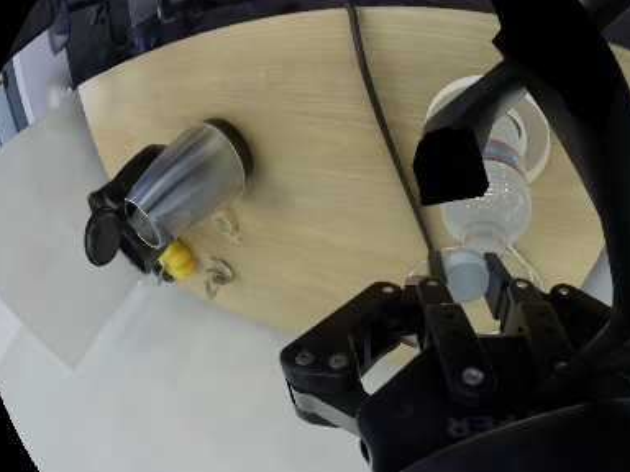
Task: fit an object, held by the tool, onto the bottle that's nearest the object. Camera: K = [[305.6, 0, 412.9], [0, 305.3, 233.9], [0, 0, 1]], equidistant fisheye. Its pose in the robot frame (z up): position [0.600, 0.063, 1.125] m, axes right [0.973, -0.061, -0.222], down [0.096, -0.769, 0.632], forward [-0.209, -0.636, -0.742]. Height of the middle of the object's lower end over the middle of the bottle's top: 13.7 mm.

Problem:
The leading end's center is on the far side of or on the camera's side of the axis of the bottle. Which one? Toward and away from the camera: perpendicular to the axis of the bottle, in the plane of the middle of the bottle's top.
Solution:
far side
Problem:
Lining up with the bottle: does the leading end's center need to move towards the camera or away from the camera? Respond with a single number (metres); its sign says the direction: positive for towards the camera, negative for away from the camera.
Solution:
0.0022
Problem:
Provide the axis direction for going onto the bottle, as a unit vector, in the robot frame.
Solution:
[0.00, 0.00, -1.00]
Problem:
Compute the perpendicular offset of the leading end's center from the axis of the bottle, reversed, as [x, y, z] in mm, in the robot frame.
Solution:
[10.6, 2.0, 0.0]
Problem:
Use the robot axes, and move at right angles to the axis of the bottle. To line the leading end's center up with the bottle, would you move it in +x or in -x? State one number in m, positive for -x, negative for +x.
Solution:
-0.0106
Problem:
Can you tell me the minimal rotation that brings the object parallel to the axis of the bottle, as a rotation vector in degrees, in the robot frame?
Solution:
[16, -14, 0]
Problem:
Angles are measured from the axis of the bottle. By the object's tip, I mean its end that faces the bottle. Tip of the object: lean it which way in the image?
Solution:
Right
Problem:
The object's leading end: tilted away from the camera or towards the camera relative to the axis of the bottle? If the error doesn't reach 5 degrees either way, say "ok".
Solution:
away
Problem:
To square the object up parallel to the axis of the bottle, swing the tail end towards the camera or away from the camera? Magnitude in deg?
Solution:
away, 16 degrees
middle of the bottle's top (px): (482, 254)
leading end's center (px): (461, 272)
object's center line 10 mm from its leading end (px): (464, 282)
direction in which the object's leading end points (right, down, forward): [-0.01, -0.41, 0.91]
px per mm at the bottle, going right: 1.7
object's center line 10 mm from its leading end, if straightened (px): (459, 285)
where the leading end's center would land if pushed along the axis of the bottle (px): (464, 255)
